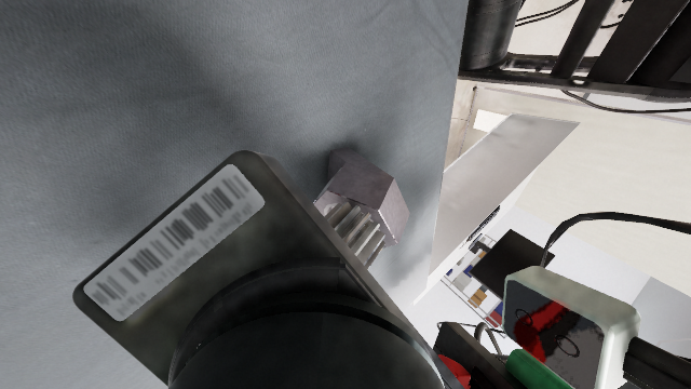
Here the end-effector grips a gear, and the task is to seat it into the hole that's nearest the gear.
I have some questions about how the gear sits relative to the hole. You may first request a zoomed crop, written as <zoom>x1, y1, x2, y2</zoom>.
<zoom>290, 150, 450, 310</zoom>
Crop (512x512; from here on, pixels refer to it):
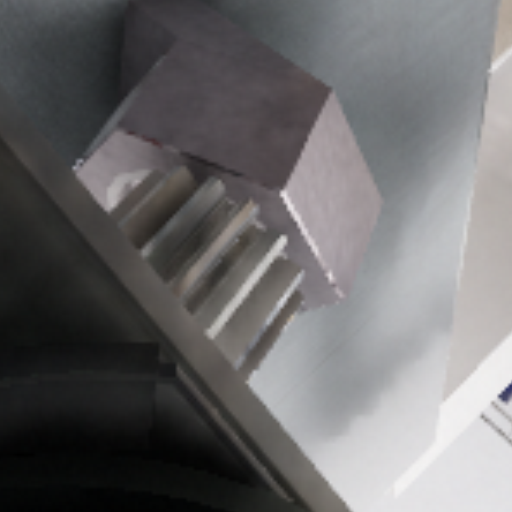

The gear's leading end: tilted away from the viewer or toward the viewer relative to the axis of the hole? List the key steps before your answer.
If it were straight, the gear would be seen about 63° from end-on
It's seen about 60° from end-on
Its back end leans 63 - 60 = 3° toward the viewer, so its leading end points away from the viewer
=> Away

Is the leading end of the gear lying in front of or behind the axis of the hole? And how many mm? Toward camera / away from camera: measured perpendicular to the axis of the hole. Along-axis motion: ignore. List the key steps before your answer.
Leading end at (217, 244), hole at (194, 239)
Gap along the axis ≈ 7.9 mm
Pushed straight in, it lands at (232, 216)
Its miss has a component of 37.9 px toward the viewer
Scale that way ≈ 2.03 px/mm
Offset = 37.9 / 2.03 = 18.7 mm
=> 18.7 mm in front

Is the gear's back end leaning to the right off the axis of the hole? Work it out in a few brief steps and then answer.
Leading end at (217, 244)
10 mm back along its center line: (189, 277)
If it were straight, that would be at (197, 283)
The difference has a component of 9.4 px to the left
At about 4.92 px/mm, that's 9.4 / 4.92 = 1.9 mm
Its back end leans asin(1.9 / 10) = 11° that way, so its leading end points to the right
=> No

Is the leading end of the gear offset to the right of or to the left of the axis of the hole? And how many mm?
5.1 mm right

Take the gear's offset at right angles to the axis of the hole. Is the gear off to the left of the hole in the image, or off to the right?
It's off to the right.
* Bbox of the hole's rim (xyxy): [117, 178, 278, 293]
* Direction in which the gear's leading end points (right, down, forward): [0.60, -0.57, 0.56]
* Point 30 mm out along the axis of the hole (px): (135, 347)
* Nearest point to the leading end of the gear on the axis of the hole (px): (180, 265)
